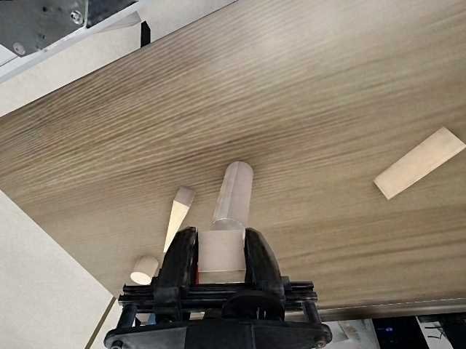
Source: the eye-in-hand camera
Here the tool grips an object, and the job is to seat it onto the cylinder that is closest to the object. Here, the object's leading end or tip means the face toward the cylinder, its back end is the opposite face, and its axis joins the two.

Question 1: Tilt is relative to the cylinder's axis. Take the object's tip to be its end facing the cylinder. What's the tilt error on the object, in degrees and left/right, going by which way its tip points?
14° left

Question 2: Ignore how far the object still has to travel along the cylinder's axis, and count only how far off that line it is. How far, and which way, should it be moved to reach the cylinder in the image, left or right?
3 mm right

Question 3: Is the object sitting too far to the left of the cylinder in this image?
Yes

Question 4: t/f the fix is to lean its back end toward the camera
true

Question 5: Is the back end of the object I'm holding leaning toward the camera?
No.
